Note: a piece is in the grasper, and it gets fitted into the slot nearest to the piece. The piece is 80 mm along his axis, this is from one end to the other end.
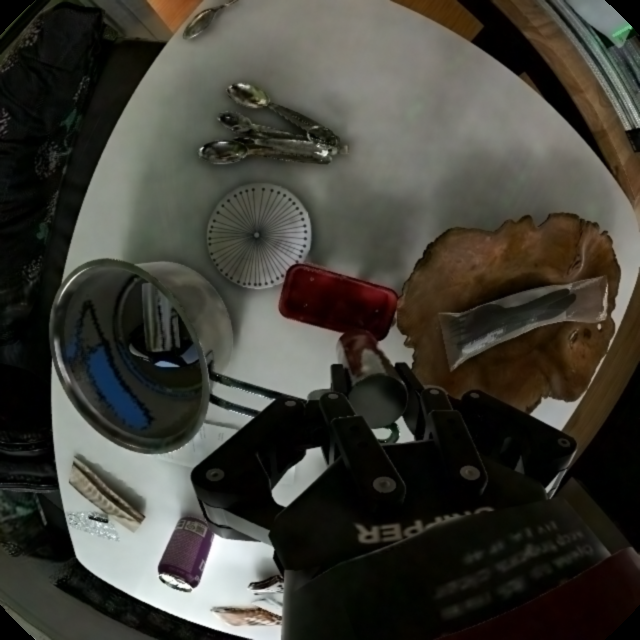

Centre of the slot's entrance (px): (339, 303)
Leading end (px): (357, 349)
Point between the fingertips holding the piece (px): (367, 377)
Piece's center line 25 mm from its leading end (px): (361, 361)
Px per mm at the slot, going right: 1.2
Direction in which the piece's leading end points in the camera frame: [-0.01, -0.24, 0.97]
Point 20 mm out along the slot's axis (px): (340, 308)
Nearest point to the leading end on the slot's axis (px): (342, 313)
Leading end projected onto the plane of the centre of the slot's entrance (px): (351, 334)
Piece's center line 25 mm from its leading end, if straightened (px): (361, 362)
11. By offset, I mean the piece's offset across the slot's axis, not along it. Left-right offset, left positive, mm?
-11.5 mm
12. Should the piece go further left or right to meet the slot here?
left
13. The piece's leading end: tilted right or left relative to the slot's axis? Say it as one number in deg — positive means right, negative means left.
-1
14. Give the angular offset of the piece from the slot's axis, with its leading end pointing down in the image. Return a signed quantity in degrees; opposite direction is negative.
0
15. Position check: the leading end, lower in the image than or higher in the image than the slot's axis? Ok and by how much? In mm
27.2 mm lower
